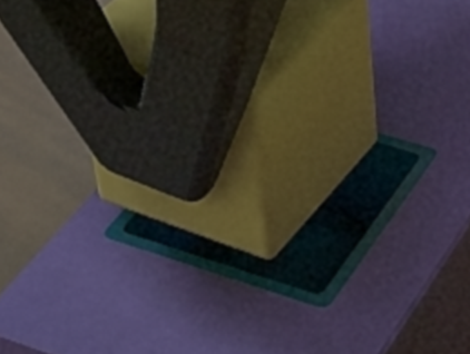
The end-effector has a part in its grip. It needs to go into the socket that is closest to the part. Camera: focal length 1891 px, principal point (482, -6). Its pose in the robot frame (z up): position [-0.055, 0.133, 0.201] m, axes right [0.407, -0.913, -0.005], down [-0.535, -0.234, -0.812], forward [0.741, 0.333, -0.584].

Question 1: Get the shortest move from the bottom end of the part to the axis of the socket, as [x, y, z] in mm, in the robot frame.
[1.6, -3.7, 0.0]
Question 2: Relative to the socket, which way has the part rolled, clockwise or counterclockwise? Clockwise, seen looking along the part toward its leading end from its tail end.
clockwise
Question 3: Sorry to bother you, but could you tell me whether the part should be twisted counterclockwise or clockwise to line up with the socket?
Counterclockwise
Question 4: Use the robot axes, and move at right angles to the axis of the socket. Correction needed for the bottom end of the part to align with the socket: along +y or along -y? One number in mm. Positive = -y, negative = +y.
3.7
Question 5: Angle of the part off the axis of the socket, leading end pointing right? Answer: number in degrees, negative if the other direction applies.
0.9
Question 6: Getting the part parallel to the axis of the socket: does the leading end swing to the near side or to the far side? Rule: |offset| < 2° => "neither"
neither
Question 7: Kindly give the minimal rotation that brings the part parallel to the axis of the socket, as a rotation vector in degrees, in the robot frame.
[1, 0, 0]
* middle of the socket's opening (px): (274, 192)
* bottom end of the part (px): (241, 170)
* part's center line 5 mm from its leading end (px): (237, 139)
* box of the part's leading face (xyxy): [97, 87, 380, 264]
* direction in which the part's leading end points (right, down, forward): [0.02, 0.82, 0.57]
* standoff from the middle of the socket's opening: 3.6 mm
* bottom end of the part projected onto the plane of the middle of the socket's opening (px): (243, 191)
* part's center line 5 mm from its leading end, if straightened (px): (238, 140)
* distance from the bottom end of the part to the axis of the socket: 4.0 mm
